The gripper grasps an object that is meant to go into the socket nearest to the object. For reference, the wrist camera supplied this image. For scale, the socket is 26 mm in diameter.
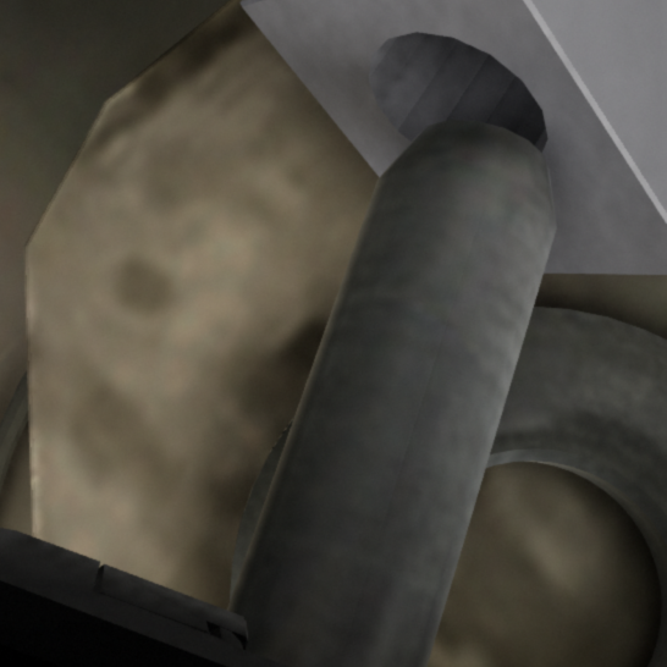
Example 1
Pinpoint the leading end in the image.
(480, 158)
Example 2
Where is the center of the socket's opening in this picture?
(454, 107)
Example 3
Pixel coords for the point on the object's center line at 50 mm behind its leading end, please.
(367, 511)
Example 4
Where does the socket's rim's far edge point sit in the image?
(427, 154)
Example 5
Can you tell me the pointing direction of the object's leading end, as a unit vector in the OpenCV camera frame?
[0.34, -0.90, 0.26]
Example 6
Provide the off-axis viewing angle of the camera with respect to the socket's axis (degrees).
56 degrees
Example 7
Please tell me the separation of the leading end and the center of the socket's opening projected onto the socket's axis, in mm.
4.7 mm
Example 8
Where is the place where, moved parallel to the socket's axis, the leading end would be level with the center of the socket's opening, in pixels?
(496, 133)
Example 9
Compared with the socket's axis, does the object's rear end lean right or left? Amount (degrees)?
Right, 13 degrees
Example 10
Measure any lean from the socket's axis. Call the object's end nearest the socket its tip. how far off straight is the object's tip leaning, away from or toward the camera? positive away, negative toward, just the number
-2°
